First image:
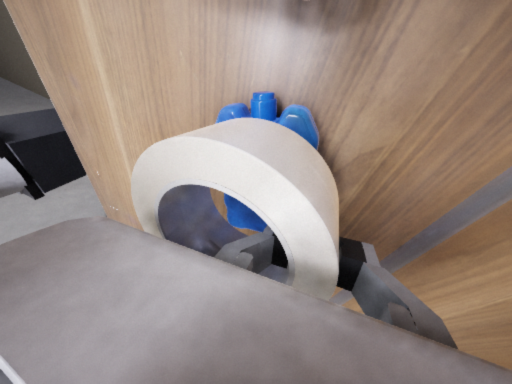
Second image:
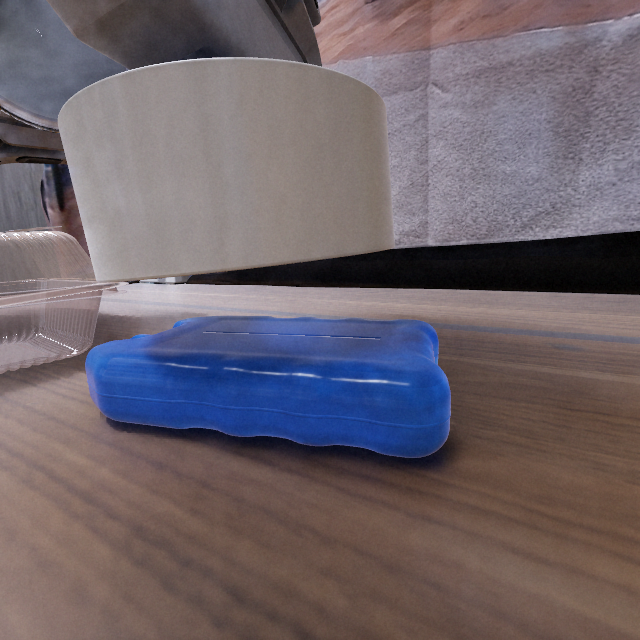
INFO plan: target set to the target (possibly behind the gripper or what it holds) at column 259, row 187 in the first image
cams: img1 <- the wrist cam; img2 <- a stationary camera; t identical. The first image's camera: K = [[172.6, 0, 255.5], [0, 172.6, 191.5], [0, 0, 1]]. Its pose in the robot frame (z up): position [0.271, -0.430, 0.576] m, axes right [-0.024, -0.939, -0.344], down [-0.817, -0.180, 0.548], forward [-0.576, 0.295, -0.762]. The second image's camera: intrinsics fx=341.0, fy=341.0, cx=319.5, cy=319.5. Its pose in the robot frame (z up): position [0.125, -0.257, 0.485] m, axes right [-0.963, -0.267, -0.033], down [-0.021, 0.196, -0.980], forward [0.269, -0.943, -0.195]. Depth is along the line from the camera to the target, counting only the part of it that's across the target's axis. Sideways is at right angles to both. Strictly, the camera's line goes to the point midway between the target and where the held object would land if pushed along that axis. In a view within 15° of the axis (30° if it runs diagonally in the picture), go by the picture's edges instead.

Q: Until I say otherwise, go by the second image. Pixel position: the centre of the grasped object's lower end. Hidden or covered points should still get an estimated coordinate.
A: (255, 262)

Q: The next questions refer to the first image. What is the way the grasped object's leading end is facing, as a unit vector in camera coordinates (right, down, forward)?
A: [0.38, -0.48, 0.79]

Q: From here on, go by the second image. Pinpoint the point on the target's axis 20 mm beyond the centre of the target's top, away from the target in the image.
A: (268, 285)

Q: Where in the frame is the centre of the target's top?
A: (271, 332)

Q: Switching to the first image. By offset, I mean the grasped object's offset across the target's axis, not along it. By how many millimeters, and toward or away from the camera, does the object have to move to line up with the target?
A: 9.4 mm away from the camera.

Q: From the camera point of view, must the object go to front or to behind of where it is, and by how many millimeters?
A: To behind, 9.4 mm

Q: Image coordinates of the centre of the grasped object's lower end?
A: (253, 200)

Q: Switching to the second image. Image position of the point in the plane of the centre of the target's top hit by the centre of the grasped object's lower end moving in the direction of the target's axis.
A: (260, 329)

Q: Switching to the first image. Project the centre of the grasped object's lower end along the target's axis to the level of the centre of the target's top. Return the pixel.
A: (265, 181)

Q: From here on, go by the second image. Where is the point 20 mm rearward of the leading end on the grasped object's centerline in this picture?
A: (248, 213)

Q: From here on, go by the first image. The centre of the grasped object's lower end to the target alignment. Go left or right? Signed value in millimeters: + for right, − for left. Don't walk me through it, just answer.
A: -1.7

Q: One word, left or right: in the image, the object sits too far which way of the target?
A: right

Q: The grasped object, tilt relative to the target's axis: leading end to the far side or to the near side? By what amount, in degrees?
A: 3° to the far side

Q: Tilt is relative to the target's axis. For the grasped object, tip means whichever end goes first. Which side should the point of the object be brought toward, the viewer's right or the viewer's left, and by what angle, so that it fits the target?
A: The viewer's left, 4°

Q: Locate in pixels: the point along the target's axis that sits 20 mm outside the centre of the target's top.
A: (251, 200)
